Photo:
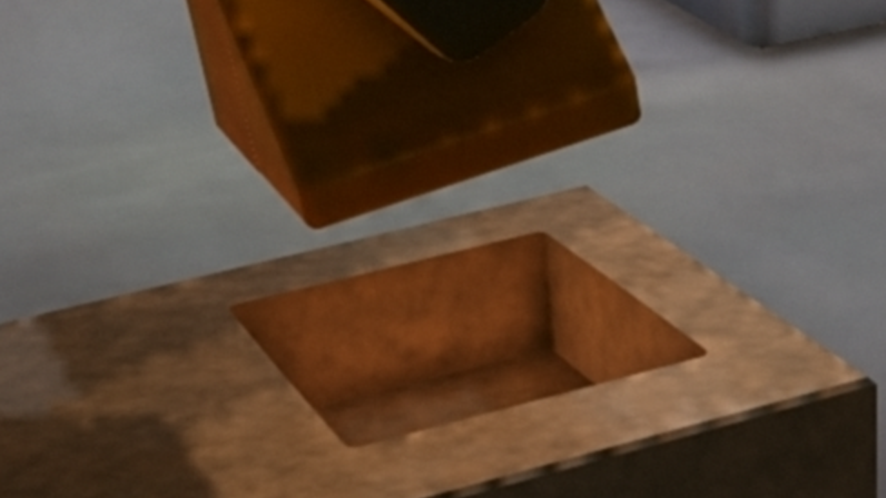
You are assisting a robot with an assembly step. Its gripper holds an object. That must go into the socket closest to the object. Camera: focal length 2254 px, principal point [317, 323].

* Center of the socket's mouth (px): [456, 329]
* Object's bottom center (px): [418, 124]
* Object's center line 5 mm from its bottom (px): [408, 74]
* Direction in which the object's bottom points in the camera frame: [0.20, 0.87, 0.45]
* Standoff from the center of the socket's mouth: 21.4 mm
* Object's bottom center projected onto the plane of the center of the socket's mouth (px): [436, 331]
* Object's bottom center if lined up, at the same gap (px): [438, 122]
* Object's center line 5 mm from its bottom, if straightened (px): [413, 73]
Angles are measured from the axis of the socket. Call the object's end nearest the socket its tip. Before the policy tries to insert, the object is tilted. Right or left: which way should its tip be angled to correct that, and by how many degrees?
Left, 6 degrees
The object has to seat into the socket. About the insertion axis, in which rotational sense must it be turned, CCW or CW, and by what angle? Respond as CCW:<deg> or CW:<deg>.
CCW:2
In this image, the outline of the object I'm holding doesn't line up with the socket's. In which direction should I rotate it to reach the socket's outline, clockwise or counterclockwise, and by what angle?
Counterclockwise, 2°.
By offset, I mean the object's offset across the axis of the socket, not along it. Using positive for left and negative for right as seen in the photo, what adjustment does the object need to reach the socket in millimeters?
-1.9 mm
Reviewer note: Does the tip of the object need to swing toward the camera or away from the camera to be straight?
The tip needs to swing 3° toward the camera.
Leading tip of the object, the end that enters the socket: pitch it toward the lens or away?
Toward the lens
